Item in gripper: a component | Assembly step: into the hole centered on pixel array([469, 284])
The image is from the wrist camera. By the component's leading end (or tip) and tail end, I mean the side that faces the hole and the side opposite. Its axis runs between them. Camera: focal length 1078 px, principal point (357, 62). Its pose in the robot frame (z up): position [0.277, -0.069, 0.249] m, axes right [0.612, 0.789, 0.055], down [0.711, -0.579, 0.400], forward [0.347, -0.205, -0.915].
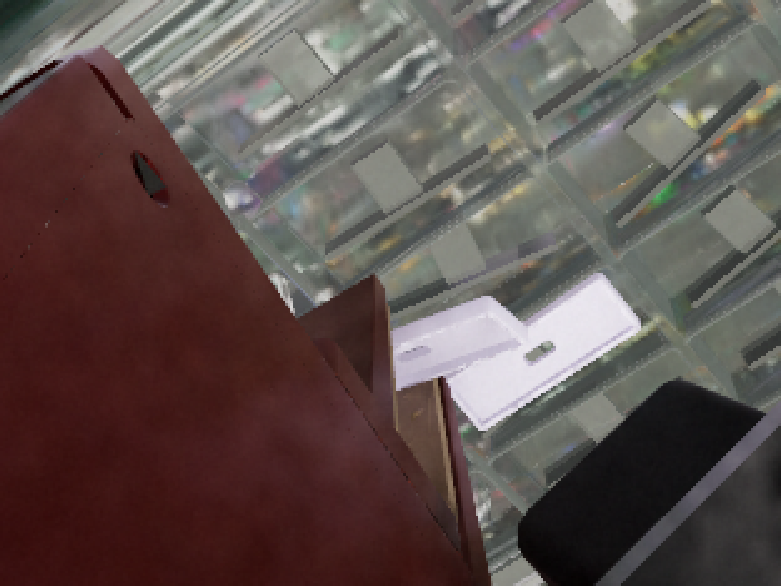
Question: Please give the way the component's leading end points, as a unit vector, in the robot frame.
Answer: [-0.24, 0.29, -0.93]

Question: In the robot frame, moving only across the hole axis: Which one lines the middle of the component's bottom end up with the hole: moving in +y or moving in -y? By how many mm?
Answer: +y, 9.4 mm

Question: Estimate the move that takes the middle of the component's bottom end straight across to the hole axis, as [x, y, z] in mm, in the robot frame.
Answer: [6.1, 9.4, 0.0]

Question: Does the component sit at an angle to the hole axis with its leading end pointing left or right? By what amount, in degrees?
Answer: Right, 9°

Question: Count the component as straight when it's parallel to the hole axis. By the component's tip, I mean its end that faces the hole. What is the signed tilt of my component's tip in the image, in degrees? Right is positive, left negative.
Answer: 9°

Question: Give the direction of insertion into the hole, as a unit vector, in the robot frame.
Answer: [0.00, 0.00, -1.00]

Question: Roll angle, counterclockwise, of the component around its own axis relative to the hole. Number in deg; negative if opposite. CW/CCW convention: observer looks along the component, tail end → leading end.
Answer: 0

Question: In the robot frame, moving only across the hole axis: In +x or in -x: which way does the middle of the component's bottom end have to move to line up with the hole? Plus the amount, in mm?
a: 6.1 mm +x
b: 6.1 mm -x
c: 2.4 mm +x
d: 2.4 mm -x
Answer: a

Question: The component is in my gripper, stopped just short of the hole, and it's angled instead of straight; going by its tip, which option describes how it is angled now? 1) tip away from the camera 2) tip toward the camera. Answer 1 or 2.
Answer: 2
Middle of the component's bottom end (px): (412, 344)
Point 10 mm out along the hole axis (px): (478, 320)
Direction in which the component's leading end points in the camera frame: [0.03, -0.71, 0.71]
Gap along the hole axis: 14.4 mm
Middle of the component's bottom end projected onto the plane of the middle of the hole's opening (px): (404, 291)
